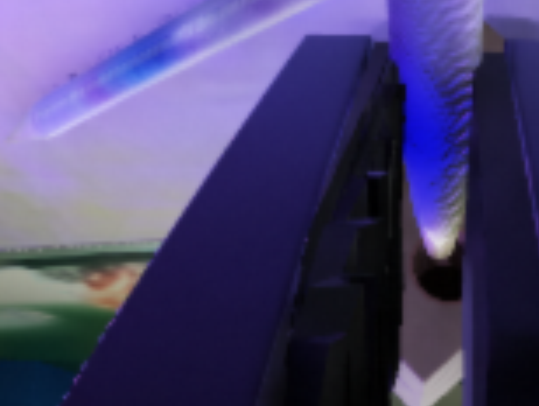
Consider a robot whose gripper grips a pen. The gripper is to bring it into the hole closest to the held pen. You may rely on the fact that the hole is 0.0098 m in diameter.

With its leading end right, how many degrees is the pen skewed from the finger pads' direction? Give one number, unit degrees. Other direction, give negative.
+1
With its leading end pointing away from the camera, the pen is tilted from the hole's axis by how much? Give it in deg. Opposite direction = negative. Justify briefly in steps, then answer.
If it were straight, the pen would be seen about 19° from end-on
It's seen about 30° from end-on
Its tail end leans 30 - 19 = 11° farther from the camera, so its leading end points closer to the camera
So: -11
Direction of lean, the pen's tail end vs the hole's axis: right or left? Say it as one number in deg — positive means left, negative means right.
+5
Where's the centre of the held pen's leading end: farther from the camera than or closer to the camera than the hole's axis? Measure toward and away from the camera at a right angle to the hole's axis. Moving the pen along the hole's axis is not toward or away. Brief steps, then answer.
Leading end at [440, 249], hole at [450, 265]
Gap along the axis ≈ 8.8 mm
Pushed straight in, it lands at [437, 270]
Its miss has a component of 7.6 px closer to the camera
Scale that way ≈ 7.2 px/mm
Offset = 7.6 / 7.2 = 1.1 mm
So: closer
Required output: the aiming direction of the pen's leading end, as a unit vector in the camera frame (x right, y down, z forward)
[0.00, 0.59, 0.80]
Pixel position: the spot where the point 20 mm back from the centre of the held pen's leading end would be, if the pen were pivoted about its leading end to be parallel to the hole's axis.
[448, 186]
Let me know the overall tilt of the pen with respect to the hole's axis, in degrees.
12
